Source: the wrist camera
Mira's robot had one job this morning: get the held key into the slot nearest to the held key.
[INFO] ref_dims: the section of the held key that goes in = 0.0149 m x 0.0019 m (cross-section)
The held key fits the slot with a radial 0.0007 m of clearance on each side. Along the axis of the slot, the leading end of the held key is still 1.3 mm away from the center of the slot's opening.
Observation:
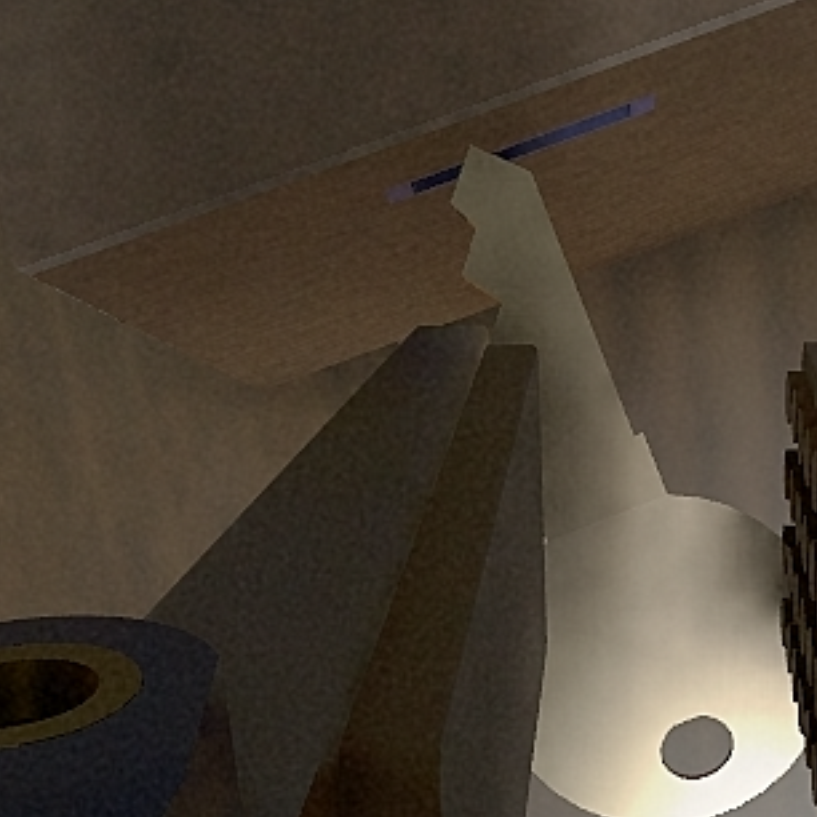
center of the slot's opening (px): (521, 149)
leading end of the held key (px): (474, 147)
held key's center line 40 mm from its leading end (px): (688, 732)
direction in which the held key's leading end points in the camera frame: [-0.34, -0.94, -0.02]
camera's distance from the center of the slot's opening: 12.0 cm
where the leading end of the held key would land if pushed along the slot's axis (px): (467, 128)

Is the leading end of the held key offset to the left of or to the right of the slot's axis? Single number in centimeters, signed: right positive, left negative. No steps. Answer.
-0.29

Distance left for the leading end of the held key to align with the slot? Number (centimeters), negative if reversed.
-0.29

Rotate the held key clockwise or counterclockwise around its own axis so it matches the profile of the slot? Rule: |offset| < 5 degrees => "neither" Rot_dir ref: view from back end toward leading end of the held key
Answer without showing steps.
neither

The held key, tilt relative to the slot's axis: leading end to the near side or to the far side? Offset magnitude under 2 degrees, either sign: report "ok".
ok

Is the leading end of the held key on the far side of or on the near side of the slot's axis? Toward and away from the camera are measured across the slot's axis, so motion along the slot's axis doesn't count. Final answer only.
near side

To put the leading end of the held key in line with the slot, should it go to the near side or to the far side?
far side
